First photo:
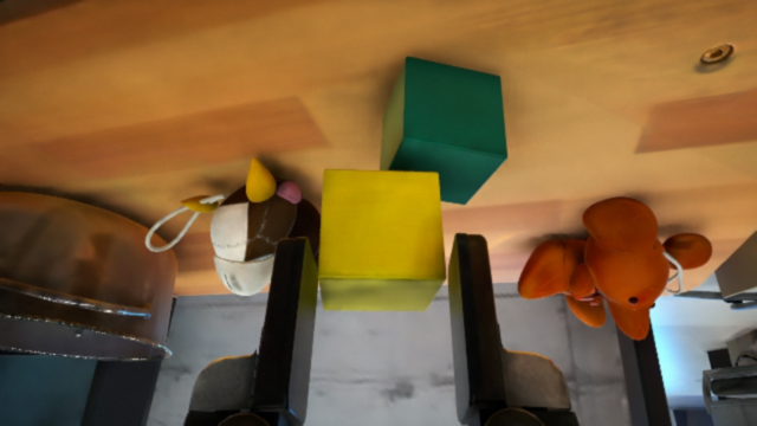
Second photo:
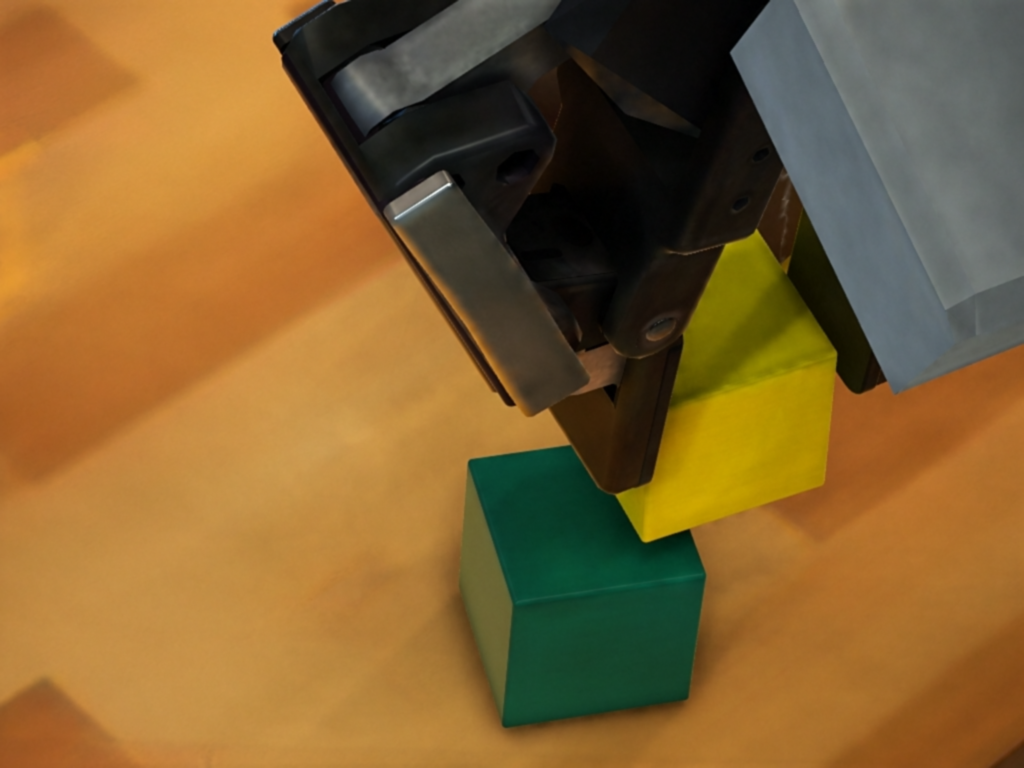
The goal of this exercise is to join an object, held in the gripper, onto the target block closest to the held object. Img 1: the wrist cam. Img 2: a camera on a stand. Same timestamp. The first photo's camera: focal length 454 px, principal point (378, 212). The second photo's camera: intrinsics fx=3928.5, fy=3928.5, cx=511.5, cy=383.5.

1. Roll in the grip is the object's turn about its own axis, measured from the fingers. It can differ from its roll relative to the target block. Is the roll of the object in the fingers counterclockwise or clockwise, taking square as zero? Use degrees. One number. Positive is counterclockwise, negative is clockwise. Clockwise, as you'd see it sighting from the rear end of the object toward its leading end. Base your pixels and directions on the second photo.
-6
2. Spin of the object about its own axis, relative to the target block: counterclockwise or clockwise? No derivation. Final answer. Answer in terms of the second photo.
counterclockwise
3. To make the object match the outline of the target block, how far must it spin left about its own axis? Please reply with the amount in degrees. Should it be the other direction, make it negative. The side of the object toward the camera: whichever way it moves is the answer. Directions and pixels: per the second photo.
9
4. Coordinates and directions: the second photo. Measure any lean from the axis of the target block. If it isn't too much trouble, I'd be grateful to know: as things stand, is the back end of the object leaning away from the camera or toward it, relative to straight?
Toward
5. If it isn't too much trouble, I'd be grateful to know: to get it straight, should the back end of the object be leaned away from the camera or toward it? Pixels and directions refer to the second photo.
Away
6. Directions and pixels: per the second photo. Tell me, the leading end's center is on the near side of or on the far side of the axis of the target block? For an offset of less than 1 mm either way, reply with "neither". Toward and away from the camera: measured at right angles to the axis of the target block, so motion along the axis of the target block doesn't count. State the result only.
far side
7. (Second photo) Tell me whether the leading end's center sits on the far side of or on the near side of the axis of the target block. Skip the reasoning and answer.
far side
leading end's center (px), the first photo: (377, 196)
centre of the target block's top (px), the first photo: (438, 176)
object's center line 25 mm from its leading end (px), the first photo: (378, 282)
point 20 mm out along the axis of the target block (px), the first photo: (438, 240)
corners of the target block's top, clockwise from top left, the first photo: (403, 138), (509, 157), (465, 206), (377, 192)
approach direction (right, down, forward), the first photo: [0.05, -0.89, 0.44]
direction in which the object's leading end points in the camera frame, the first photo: [-0.01, -0.89, 0.45]
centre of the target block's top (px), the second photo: (585, 515)
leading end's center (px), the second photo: (693, 446)
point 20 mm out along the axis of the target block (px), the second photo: (596, 422)
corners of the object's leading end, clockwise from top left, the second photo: (562, 407), (740, 351), (825, 486), (643, 545)
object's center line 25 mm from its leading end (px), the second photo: (700, 330)
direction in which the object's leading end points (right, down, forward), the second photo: [-0.01, 0.67, 0.74]
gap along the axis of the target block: 7.8 mm
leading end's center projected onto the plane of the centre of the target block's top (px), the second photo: (688, 482)
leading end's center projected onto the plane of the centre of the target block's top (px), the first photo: (379, 173)
